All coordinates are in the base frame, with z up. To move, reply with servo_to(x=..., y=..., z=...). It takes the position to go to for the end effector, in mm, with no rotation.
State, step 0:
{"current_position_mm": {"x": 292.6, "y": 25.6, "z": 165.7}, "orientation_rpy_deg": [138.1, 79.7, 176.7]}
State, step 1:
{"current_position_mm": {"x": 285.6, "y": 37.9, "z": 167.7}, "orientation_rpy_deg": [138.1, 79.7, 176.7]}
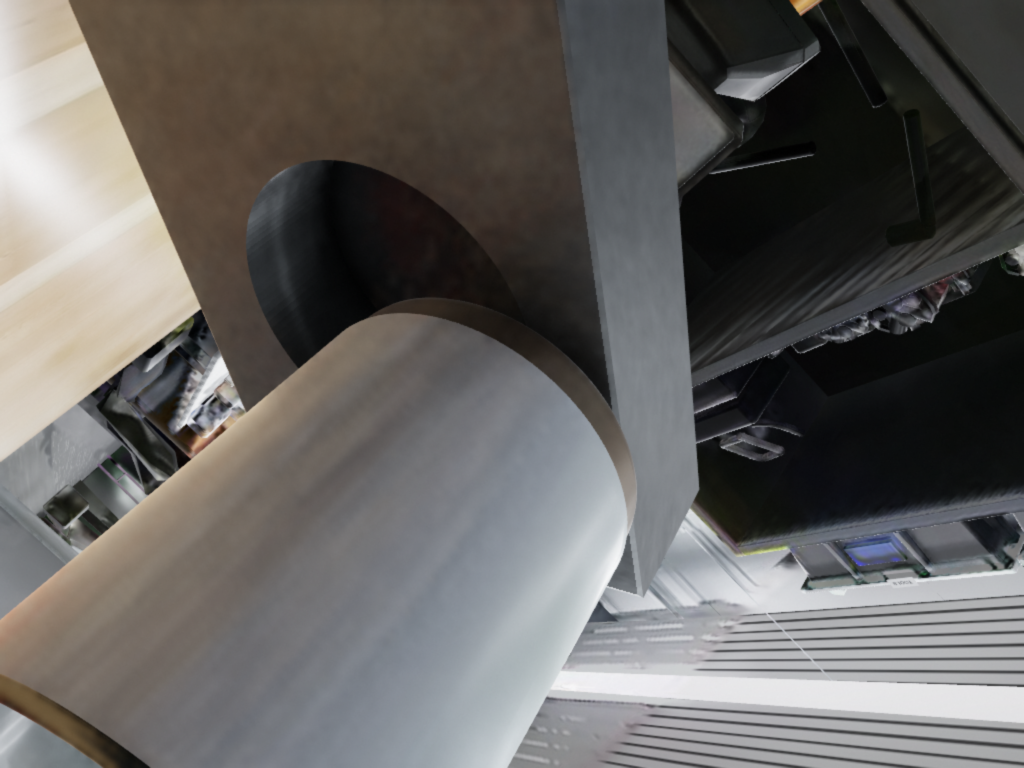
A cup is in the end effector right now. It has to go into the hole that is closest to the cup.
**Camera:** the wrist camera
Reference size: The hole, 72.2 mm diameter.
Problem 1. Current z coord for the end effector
167.7
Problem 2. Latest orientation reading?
[138.1, 79.7, 176.7]
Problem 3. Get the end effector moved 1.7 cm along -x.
servo_to(x=268.6, y=37.9, z=167.7)
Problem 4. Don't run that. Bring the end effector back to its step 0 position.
servo_to(x=292.6, y=25.6, z=165.7)
